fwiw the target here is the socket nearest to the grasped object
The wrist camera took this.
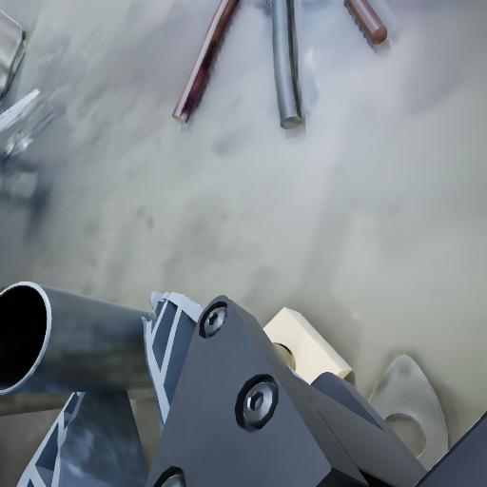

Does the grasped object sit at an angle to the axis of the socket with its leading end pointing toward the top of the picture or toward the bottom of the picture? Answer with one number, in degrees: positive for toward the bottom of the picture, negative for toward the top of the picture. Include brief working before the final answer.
Leading end at (273, 364)
50 mm back along its center line: (236, 360)
If it were straight, that would be at (233, 365)
The difference has a component of 4.9 px toward the top of the picture
At about 2.36 px/mm, that's 4.9 / 2.36 = 2.1 mm
Its tail end leans asin(2.1 / 50) = 2° that way, so its leading end points toward the bottom of the picture
Answer: 2
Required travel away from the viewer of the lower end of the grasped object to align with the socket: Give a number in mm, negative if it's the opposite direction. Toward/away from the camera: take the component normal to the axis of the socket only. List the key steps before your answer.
Leading end at (273, 364), socket at (274, 365)
Gap along the axis ≈ 2.7 mm
Pushed straight in, it lands at (275, 364)
Its miss has a component of 0.6 px toward the viewer
Scale that way ≈ 1.66 px/mm
Offset = 0.6 / 1.66 = 0.4 mm
Answer: 0.4
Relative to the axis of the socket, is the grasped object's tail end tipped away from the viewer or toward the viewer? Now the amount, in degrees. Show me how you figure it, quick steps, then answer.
If it were straight, the grasped object would be seen about 21° from end-on
It's seen about 20° from end-on
Its tail end leans 21 - 20 = 1° toward the viewer, so its leading end points away from the viewer
Answer: Toward, 1 degree
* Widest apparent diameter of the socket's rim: 46 px
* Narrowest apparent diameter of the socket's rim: 41 px
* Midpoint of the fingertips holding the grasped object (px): (132, 323)
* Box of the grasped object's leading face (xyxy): [255, 344, 292, 385]
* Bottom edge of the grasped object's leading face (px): (274, 385)
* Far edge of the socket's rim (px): (254, 365)
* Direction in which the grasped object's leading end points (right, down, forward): [0.40, 0.32, 0.86]
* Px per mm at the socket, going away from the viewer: 1.7
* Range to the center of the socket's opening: 22.3 cm
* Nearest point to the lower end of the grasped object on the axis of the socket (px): (273, 365)
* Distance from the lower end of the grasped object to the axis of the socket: 0.5 mm
